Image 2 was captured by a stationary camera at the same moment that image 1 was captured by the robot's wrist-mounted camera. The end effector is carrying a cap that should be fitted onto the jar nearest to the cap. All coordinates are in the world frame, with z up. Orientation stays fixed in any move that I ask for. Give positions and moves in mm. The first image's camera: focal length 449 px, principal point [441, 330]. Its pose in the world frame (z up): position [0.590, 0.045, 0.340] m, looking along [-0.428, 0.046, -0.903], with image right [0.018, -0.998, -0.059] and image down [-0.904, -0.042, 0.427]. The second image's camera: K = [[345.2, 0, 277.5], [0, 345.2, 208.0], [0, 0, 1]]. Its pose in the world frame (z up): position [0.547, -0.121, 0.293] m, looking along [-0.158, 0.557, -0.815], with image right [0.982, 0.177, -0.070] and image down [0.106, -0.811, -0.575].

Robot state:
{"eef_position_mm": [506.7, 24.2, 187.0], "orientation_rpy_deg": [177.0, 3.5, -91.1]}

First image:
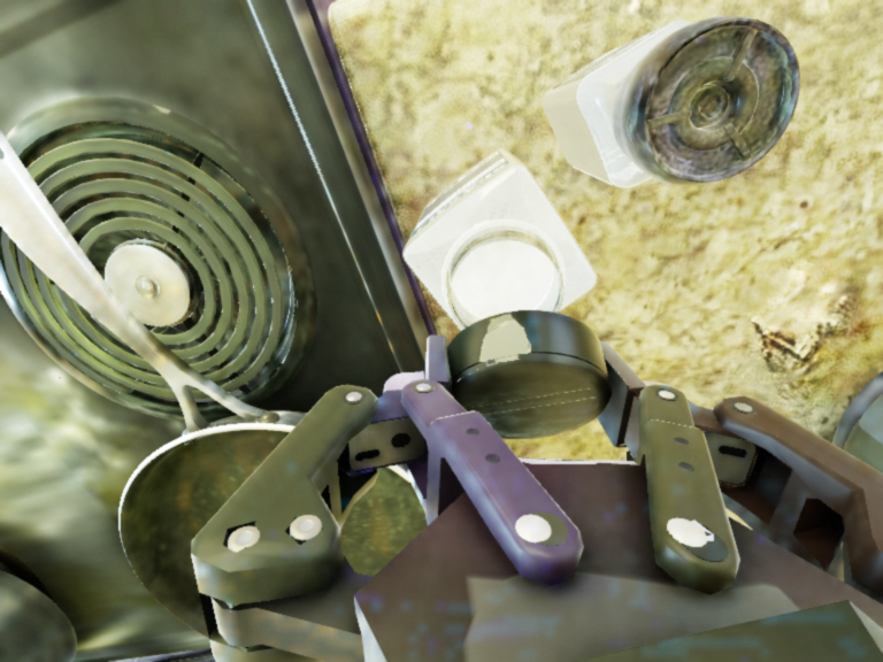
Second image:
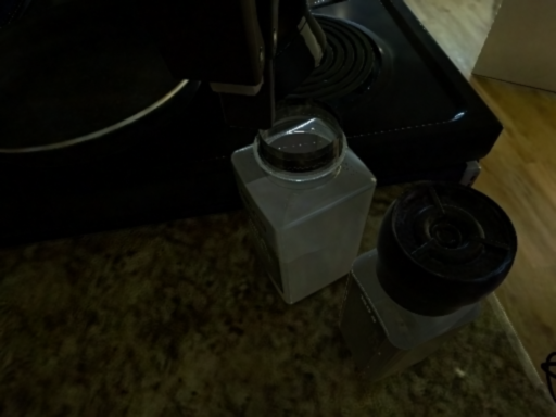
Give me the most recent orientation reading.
[177.0, 3.5, -91.1]
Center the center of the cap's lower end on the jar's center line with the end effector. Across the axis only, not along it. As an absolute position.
[517.5, 28.2, 187.0]
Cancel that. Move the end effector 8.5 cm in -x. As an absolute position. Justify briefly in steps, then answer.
Now at [506.7, 24.2, 187.0]
Move by [-85.0, 0.0, 0.0]
x: 506.7 - 85.0 = 421.7
y: 24.2 + 0.0 = 24.2
z: 187.0 + 0.0 = 187.0
Final answer: [421.7, 24.2, 187.0]
